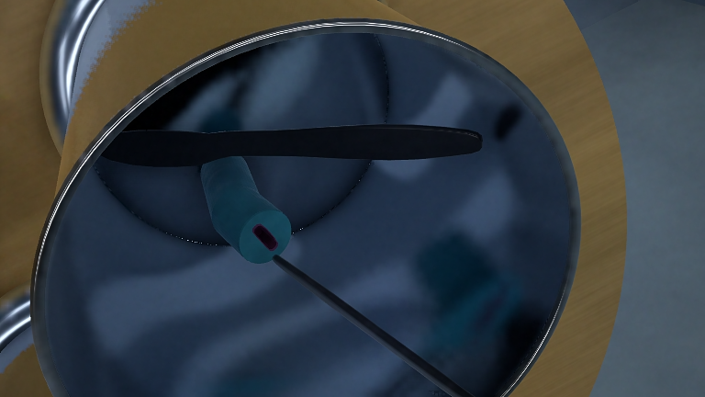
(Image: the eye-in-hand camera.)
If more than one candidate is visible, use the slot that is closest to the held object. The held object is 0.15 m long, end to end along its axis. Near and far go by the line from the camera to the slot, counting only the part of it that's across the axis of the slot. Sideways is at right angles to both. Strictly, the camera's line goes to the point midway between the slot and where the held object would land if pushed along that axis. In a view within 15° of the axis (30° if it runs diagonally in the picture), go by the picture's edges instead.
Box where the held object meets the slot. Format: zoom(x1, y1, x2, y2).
zoom(220, 190, 360, 330)
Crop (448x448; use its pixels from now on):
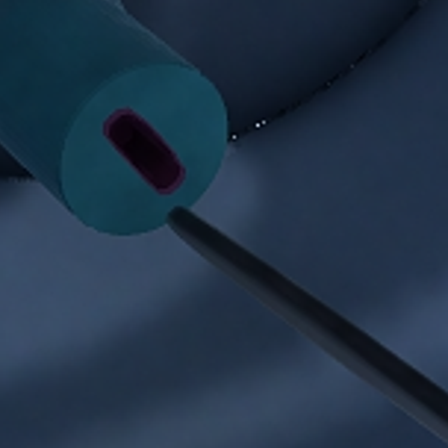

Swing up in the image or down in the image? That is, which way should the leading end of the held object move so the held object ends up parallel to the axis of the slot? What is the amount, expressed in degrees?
4° up

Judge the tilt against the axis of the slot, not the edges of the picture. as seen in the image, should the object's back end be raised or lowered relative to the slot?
it should be lowered.

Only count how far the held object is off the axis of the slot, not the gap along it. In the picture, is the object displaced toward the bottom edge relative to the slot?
Yes

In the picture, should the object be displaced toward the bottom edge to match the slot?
No
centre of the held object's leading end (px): (182, 222)
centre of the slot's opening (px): (146, 151)
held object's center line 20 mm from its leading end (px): (286, 298)
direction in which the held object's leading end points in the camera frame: [-0.59, -0.31, 0.74]
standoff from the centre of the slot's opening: 10.3 mm
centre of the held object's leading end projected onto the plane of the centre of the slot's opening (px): (136, 180)
